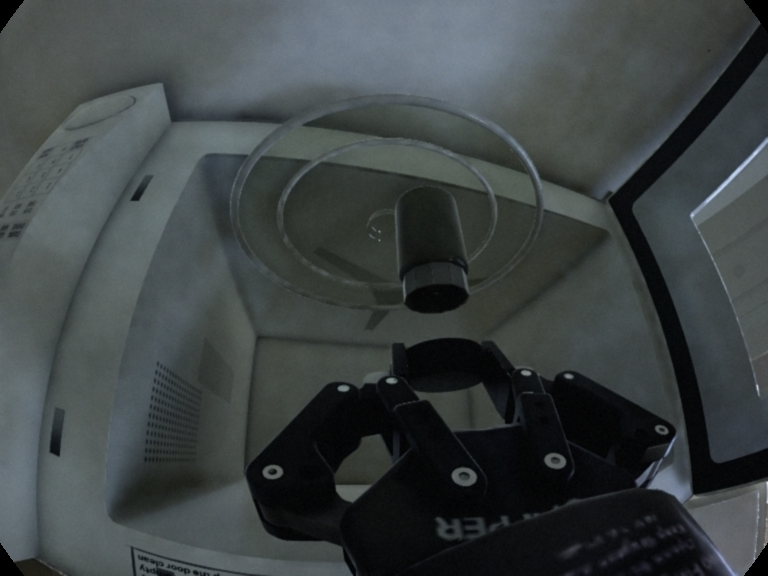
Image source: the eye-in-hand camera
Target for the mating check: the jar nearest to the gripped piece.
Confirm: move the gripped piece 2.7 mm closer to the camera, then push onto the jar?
No. Tilt the gripped piece's back end 3 degrees farther from the camera, pivoting on its leading end. Then make that move, and guide it straight on.
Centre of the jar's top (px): [436, 300]
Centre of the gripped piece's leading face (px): [442, 352]
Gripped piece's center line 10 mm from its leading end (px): [444, 370]
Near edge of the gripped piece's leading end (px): [441, 336]
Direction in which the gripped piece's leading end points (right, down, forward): [0.00, -0.84, 0.54]
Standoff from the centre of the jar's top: 30.1 mm
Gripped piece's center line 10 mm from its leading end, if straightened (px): [444, 370]
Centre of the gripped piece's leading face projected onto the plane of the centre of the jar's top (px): [437, 302]
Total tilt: 3 degrees
